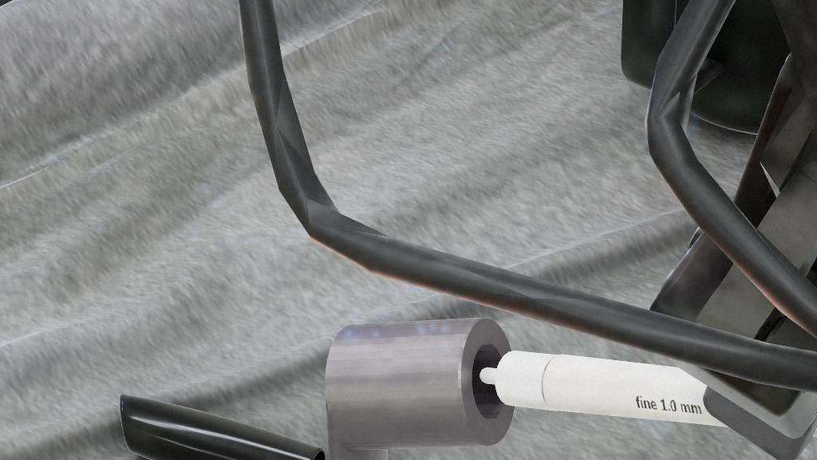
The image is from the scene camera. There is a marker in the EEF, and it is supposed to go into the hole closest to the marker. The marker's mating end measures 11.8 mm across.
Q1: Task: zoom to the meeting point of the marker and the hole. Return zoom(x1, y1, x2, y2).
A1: zoom(400, 170, 690, 460)
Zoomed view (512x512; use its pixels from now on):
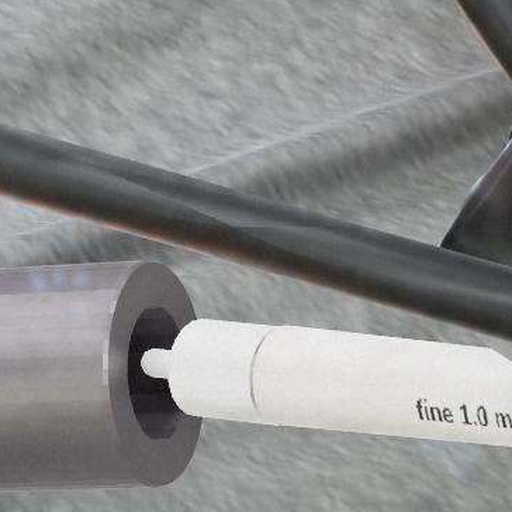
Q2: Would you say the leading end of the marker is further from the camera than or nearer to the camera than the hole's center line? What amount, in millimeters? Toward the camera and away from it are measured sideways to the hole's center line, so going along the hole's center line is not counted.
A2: 7.1 mm nearer
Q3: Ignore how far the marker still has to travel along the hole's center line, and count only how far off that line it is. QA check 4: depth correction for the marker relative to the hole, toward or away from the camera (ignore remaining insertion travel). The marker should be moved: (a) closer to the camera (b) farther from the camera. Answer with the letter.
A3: b
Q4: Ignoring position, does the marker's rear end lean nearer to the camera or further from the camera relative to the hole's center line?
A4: nearer
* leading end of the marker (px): (144, 361)
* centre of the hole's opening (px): (157, 373)
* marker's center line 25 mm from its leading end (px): (303, 378)
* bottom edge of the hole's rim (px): (160, 442)
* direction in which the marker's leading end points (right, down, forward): [-0.75, -0.04, 0.66]
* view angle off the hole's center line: 64 degrees
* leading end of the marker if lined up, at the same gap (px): (169, 373)
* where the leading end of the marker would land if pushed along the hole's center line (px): (132, 362)
